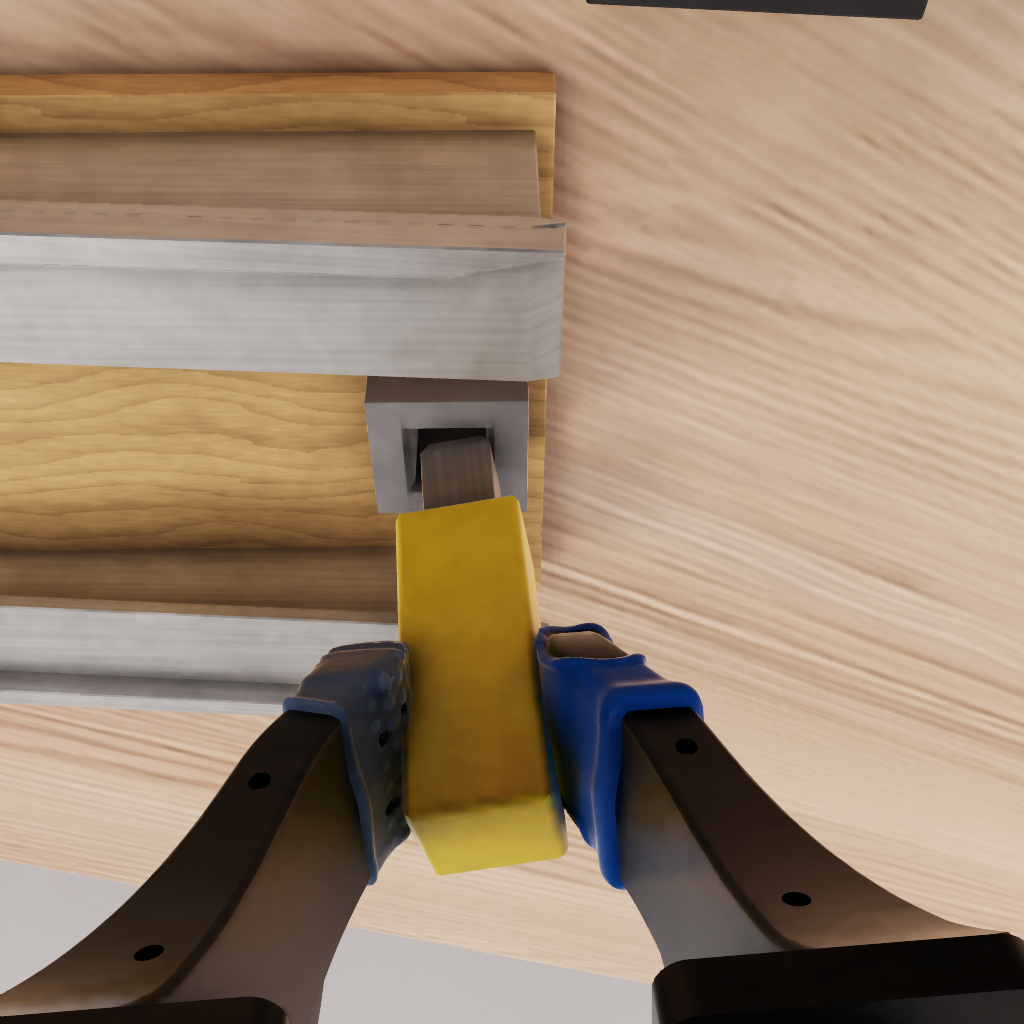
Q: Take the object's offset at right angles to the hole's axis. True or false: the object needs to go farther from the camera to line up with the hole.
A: True
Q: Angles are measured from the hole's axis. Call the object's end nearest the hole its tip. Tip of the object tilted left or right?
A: Left
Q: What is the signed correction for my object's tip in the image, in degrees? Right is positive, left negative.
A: 4°
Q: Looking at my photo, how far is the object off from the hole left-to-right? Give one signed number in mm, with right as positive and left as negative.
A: +2 mm
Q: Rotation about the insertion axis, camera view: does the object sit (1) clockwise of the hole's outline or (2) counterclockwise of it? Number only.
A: 2
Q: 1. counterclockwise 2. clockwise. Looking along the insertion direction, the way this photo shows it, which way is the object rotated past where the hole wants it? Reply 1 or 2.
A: 1
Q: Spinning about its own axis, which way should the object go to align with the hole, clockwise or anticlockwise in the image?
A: It should go clockwise.
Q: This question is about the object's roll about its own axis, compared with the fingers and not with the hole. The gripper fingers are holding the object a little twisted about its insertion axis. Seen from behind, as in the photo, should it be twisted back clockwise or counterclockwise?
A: Clockwise
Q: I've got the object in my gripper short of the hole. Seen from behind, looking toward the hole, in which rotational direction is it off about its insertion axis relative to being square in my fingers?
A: Counter-clockwise
